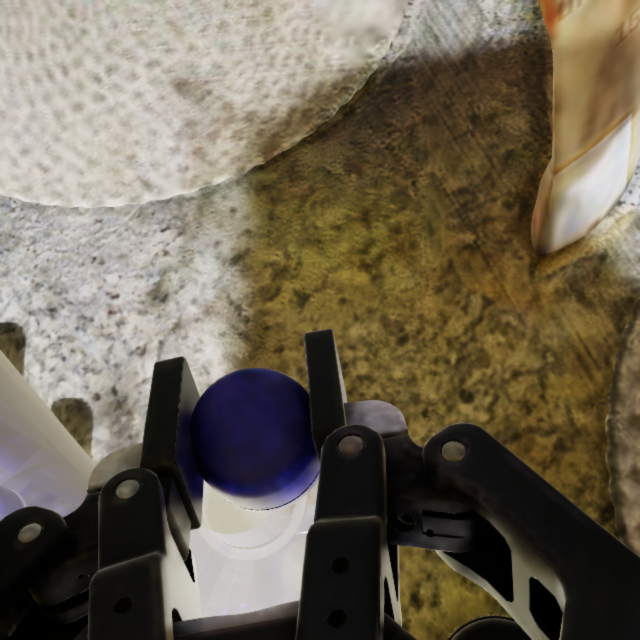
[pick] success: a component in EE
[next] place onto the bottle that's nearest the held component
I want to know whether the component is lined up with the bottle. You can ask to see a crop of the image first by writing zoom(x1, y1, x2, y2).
zoom(170, 260, 440, 530)
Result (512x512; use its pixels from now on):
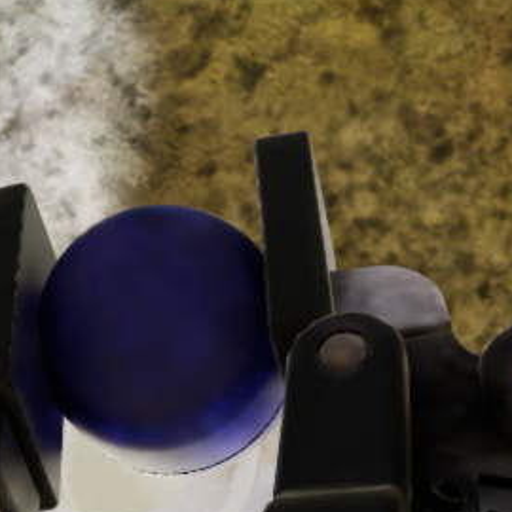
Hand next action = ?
Tilt the component's rear end 3° toward the top of the picture, pivoting on its leading end. Shift the component 0.0091 m to the left and 0.0062 m toward the bottom of the picture. Then push it straight on.
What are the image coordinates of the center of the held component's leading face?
(181, 357)
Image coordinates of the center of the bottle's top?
(119, 418)
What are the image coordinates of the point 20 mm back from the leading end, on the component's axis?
(150, 317)
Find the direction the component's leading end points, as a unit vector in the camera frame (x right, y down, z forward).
[0.11, 0.40, 0.91]
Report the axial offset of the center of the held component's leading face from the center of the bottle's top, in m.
0.0050 m
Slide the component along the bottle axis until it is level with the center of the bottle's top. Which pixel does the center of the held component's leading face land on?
(188, 369)
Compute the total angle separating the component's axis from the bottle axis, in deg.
4°
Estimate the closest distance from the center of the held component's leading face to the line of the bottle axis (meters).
0.0110 m
